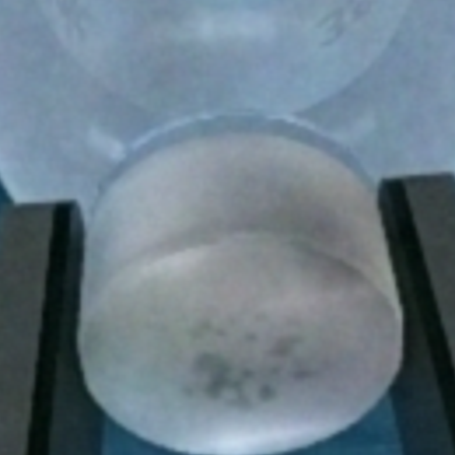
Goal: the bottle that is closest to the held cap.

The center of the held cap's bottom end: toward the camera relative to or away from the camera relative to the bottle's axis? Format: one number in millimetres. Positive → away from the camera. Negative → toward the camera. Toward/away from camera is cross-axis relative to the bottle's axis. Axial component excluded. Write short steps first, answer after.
Leading end at [236, 252], bottle at [238, 238]
Gap along the axis ≈ 4.6 mm
Pushed straight on, it lands at [235, 223]
Its miss has a component of 14.7 px toward the camera
Scale that way ≈ 7.3 px/mm
Offset = 14.7 / 7.3 = 2.0 mm
=> -2.0
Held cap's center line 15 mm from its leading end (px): [243, 363]
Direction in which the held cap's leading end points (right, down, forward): [-0.09, -0.72, 0.69]
